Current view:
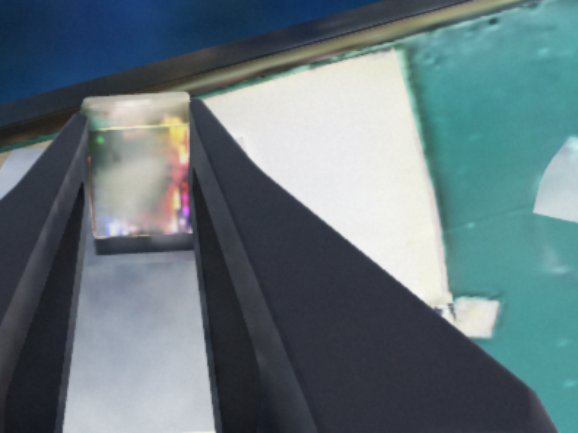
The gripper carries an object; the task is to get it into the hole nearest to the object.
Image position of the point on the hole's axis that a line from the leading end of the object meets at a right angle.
[146, 236]

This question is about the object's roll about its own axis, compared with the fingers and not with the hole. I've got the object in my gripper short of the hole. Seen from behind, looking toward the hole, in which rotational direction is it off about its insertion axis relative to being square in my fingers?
Clockwise

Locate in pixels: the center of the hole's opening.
[146, 243]

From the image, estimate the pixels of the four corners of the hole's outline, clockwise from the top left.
[94, 237], [200, 231], [202, 249], [90, 256]

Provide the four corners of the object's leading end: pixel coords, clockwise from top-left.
[95, 227], [195, 221], [196, 234], [93, 240]

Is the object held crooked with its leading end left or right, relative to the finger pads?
Right

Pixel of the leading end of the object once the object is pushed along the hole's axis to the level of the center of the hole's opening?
[145, 238]

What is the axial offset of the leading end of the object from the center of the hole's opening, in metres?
0.0019

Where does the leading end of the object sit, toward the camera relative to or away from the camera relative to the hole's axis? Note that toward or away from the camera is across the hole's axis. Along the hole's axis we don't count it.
Away

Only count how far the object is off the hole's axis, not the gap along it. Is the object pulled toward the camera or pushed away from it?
pushed

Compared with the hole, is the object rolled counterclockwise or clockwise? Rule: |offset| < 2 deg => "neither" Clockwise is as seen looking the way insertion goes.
neither

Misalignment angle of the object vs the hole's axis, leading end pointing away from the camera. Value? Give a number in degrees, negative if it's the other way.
1

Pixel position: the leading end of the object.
[145, 230]
